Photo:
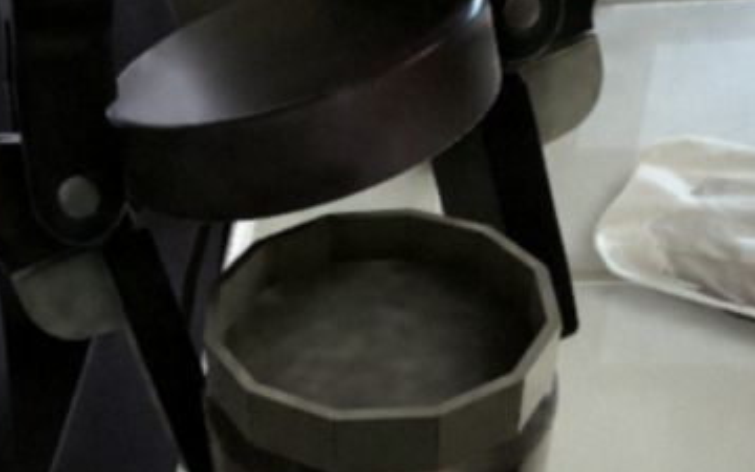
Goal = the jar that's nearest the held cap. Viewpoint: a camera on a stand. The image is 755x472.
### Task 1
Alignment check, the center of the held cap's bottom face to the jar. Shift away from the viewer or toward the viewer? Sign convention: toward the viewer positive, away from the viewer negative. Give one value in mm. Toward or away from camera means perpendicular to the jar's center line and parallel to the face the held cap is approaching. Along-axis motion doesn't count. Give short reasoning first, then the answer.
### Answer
Lower end at (309, 126), jar at (376, 303)
Gap along the axis ≈ 9.6 mm
Pushed straight on, it lands at (312, 197)
Its miss has a component of 108.9 px away from the viewer
Scale that way ≈ 4.79 px/mm
Offset = 108.9 / 4.79 = 22.7 mm
Answer: +22.7

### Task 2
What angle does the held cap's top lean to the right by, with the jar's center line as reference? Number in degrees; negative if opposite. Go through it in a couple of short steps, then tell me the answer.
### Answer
Lower end at (309, 126)
10 mm back along its center line: (286, 45)
If it were straight, that would be at (305, 45)
The difference has a component of 19.2 px to the left
At about 8.88 px/mm, that's 19.2 / 8.88 = 2.2 mm
Its top leans asin(2.2 / 10) = 13° that way, so its lower end points to the right
Answer: -13

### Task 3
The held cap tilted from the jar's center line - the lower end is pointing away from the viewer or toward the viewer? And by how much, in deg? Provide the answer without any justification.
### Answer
Toward, 6°
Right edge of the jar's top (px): (559, 295)
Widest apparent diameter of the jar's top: 356 px
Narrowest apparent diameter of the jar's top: 209 px
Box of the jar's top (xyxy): [204, 209, 558, 419]
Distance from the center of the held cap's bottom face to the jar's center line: 23.8 mm
